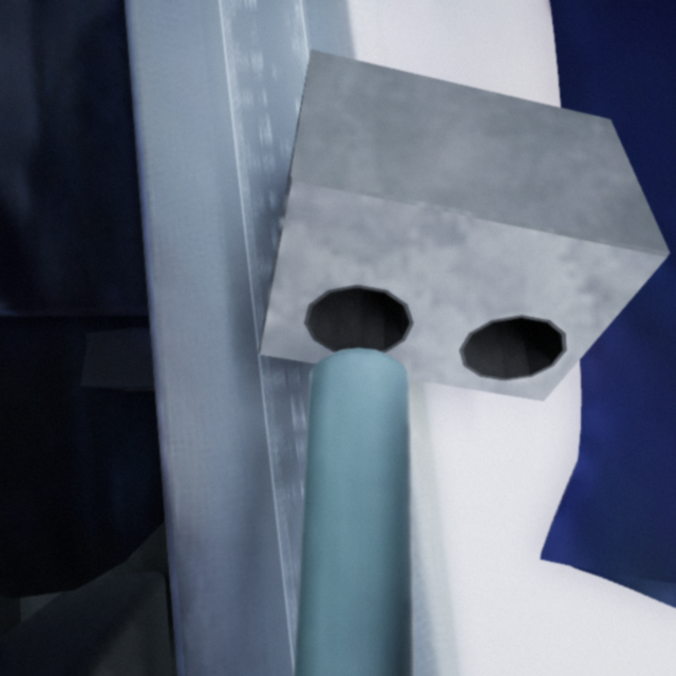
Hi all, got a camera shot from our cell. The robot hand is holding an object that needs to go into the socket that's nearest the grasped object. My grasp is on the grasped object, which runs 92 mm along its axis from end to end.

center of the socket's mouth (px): (358,323)
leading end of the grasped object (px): (359,360)
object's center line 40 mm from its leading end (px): (354,599)
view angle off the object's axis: 68°
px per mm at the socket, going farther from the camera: 3.3
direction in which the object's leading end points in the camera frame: [0.04, -0.91, 0.41]
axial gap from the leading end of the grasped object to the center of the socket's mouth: 1.2 cm
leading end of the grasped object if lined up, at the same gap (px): (357,371)
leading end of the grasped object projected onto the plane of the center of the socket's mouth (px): (361,311)
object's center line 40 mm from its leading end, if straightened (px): (353,586)

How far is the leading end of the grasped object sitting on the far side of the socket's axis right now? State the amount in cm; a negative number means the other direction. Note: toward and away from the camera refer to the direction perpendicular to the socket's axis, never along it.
-0.3

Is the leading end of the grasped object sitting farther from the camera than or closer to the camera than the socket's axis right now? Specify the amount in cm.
closer, 0.3 cm

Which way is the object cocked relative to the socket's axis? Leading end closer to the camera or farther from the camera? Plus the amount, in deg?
closer, 16°
